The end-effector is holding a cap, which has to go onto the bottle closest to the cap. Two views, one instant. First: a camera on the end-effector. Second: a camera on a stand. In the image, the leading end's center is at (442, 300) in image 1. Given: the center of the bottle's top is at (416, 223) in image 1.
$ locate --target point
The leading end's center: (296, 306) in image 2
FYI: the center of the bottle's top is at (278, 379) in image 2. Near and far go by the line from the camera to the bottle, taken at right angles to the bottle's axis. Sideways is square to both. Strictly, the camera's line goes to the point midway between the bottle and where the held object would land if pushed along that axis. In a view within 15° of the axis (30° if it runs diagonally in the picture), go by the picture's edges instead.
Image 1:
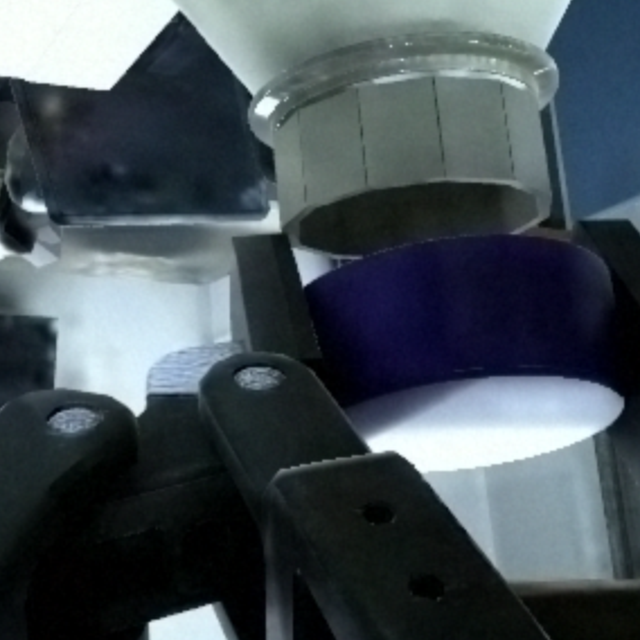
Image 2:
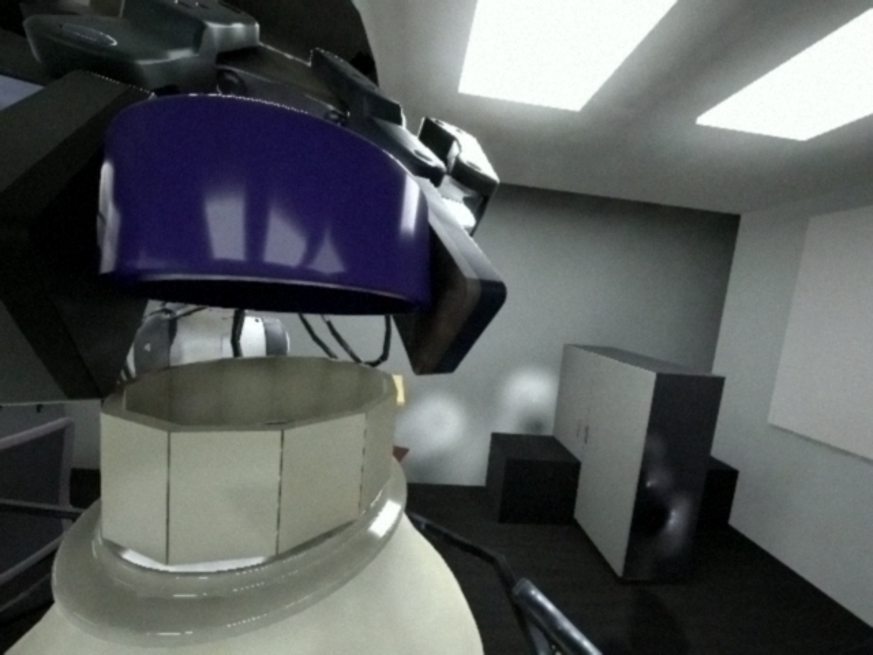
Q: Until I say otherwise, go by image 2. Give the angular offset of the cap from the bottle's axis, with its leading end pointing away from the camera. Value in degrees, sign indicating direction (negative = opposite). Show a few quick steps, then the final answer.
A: If it were straight, the cap would be seen about 86° from end-on
It's seen about 95° from end-on
Its back end leans 95 - 86 = 9° further from the camera, so its leading end points nearer to the camera
Answer: -9
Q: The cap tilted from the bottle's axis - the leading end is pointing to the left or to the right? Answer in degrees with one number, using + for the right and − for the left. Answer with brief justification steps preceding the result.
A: Leading end at (296, 306)
10 mm back along its center line: (298, 240)
If it were straight, that would be at (300, 238)
The difference has a component of 1.6 px to the left
At about 7.43 px/mm, that's 1.6 / 7.43 = 0.2 mm
Its back end leans asin(0.2 / 10) = 1° that way, so its leading end points to the right
Answer: +1
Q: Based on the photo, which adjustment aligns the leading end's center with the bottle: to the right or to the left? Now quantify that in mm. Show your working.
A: Leading end at (296, 306), bottle at (278, 379)
Gap along the axis ≈ 10.8 mm
Pushed straight on, it lands at (293, 376)
Its miss has a component of 14.3 px to the right
Scale that way ≈ 7.42 px/mm
Offset = 14.3 / 7.42 = 1.9 mm
Answer: left, 1.9 mm
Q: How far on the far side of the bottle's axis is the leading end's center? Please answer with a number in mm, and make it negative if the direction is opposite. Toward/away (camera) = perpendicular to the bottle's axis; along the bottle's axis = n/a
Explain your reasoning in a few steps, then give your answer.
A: Image 2: leading end at (296, 306), bottle at (278, 379)
Image 1: leading end at (442, 300), bottle at (416, 223)
Let g be the gap along the axis, d the offset away from image 2's camera, and s the offset to the right in image 2
s ≈ 1.9 mm
In image 2 it looks 10.7 mm out along the axis: 0.96 g + 0.28 d - 0.01 s = 10.7
In image 1 it looks 10.2 mm out along the axis: 0.96 g - 0.27 d + 0.08 s = 10.2
Solving: g = 10.8 mm, d = 1.2 mm
Answer: +1.2
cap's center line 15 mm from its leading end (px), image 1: (459, 414)
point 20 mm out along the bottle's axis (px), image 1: (433, 374)
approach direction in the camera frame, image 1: [-0.06, -0.95, 0.30]
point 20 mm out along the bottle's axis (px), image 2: (285, 240)
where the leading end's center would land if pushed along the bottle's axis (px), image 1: (433, 219)
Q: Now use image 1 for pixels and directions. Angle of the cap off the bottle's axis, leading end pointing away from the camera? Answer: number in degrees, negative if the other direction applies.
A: +9
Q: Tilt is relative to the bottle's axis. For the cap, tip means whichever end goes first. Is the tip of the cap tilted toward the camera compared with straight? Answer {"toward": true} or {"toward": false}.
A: {"toward": false}
